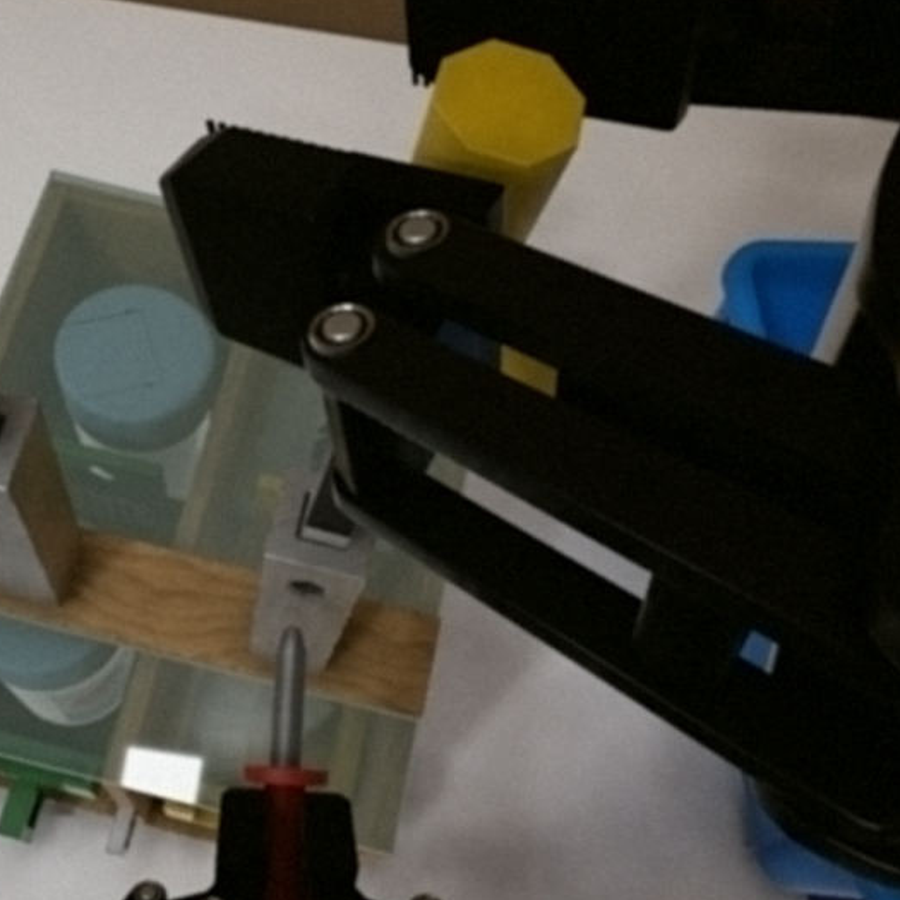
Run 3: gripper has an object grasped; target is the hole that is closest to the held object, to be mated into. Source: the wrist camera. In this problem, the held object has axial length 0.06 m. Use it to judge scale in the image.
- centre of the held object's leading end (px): x=292, y=627
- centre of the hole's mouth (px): x=307, y=589
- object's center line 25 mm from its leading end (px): x=285, y=757
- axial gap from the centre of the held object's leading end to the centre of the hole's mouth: 9.6 mm
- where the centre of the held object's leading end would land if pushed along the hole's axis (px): x=303, y=583
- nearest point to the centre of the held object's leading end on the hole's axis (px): x=296, y=633
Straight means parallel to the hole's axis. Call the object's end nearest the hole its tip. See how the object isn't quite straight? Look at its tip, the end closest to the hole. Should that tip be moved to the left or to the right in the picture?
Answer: Right
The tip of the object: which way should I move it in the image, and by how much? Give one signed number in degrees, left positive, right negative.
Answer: -11°
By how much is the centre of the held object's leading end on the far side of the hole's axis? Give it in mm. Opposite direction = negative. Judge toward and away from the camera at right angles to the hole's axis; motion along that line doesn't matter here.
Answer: -3.0
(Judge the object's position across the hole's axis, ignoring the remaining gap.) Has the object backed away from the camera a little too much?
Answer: No
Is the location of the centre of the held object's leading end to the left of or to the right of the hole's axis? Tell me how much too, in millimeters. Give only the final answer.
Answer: 1.0 mm left
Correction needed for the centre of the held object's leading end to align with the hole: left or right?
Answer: right
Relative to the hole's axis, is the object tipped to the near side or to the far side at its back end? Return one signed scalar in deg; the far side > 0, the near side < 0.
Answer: 10
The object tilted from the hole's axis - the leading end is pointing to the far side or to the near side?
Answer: near side
